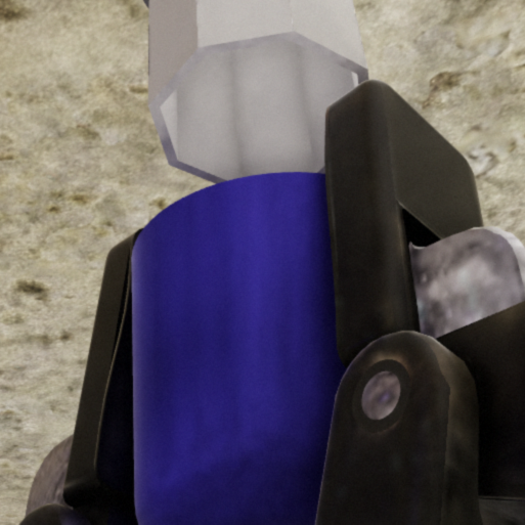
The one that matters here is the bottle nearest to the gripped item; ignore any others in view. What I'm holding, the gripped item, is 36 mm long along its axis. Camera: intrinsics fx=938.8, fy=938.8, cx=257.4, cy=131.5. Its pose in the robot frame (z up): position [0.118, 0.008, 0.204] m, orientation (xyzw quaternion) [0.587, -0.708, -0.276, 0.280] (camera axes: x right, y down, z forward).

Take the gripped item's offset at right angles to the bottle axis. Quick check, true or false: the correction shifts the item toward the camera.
True
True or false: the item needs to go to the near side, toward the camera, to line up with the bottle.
True
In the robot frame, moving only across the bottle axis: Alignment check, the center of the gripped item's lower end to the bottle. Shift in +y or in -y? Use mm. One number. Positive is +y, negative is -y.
-1.3
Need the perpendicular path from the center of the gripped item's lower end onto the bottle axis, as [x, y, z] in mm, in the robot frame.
[8.9, -1.3, 0.0]
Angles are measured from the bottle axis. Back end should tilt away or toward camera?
toward
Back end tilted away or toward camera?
away
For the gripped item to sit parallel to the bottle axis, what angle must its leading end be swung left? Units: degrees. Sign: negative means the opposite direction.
0
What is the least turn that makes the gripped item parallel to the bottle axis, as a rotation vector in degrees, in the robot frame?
[0, 5, 0]
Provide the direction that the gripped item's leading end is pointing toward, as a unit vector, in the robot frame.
[0.08, 0.00, -1.00]
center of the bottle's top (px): (265, 120)
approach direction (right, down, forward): [-0.07, -0.72, 0.69]
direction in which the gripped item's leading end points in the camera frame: [-0.08, -0.77, 0.63]
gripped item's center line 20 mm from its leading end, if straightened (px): (290, 402)
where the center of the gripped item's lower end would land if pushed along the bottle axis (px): (265, 165)
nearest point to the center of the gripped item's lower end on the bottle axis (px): (275, 212)
